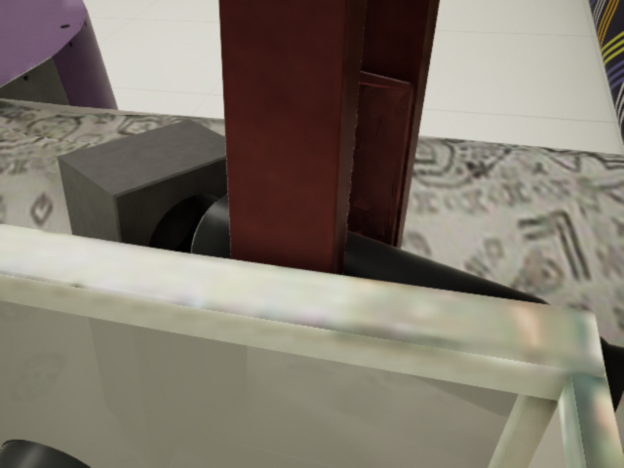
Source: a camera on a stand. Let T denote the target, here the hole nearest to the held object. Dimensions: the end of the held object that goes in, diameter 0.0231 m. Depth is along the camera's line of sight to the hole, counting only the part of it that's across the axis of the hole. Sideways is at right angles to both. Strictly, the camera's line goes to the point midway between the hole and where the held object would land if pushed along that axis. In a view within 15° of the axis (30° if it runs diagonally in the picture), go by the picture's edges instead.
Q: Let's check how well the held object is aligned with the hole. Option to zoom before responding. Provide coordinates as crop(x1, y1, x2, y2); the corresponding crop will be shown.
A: crop(80, 90, 310, 320)
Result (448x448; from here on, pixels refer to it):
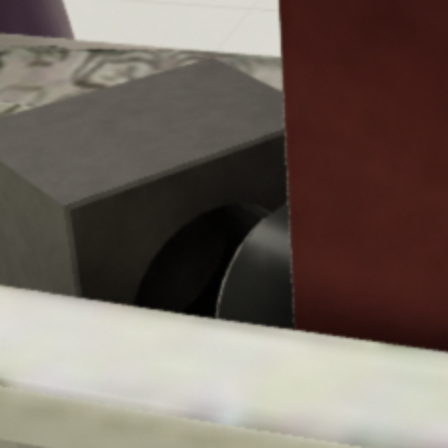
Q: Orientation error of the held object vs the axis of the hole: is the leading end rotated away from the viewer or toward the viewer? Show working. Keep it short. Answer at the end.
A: If it were straight, the held object would be seen about 49° from end-on
It's seen about 60° from end-on
Its rear end leans 60 - 49 = 11° away from the viewer, so its leading end points toward the viewer
=> toward
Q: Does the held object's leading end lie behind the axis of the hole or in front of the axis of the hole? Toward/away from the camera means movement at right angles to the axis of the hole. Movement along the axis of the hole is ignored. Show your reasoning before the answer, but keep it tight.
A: Leading end at (269, 288), hole at (217, 294)
Gap along the axis ≈ 9.4 mm
Pushed straight in, it lands at (221, 257)
Its miss has a component of 18.7 px toward the viewer
Scale that way ≈ 5.59 px/mm
Offset = 18.7 / 5.59 = 3.3 mm
=> in front
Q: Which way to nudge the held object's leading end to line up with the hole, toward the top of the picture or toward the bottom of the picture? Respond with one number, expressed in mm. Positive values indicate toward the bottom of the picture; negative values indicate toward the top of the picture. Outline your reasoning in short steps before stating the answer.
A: Leading end at (269, 288), hole at (217, 294)
Gap along the axis ≈ 9.4 mm
Pushed straight in, it lands at (221, 257)
Its miss has a component of 33.4 px toward the top of the picture
Scale that way ≈ 8.05 px/mm
Offset = 33.4 / 8.05 = 4.1 mm
=> 4.1
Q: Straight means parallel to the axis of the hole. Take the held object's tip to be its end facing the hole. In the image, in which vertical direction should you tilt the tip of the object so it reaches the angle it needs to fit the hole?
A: Up
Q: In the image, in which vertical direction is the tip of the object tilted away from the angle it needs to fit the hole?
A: Down
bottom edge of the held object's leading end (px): (226, 377)
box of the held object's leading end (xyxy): [207, 196, 324, 379]
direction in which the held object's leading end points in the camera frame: [-0.87, -0.32, 0.37]
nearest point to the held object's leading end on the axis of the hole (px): (264, 327)
